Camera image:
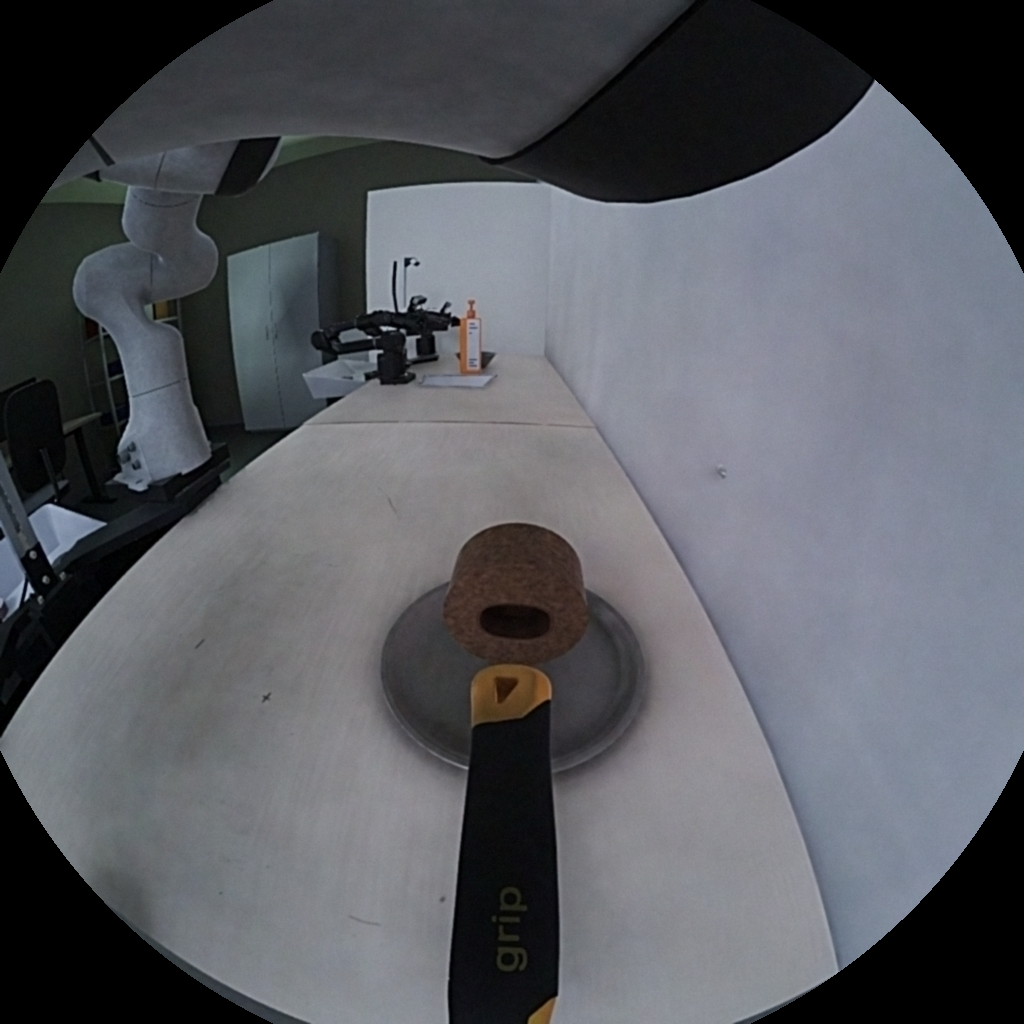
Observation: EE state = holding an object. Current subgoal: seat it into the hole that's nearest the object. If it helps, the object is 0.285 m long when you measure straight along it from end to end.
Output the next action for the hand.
Tilt the object's rear end 6° away from the camera, pivoting on its leading end. Move the object 7.7 mm away from the camera. Then guide it straight in.

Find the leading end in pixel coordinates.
x=511, y=676

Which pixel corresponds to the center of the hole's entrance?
x=514, y=622

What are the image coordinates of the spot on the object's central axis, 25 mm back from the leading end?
x=509, y=717

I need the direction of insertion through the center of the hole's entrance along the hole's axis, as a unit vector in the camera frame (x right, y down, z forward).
[0.05, -0.49, 0.87]

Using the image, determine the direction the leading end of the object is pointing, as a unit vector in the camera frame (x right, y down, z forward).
[0.03, -0.40, 0.92]

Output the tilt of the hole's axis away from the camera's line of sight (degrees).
46

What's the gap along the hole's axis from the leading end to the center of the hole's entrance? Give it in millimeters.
44.3 mm

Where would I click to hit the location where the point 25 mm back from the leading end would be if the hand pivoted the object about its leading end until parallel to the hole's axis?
x=508, y=720

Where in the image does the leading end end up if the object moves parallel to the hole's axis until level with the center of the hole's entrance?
x=515, y=613
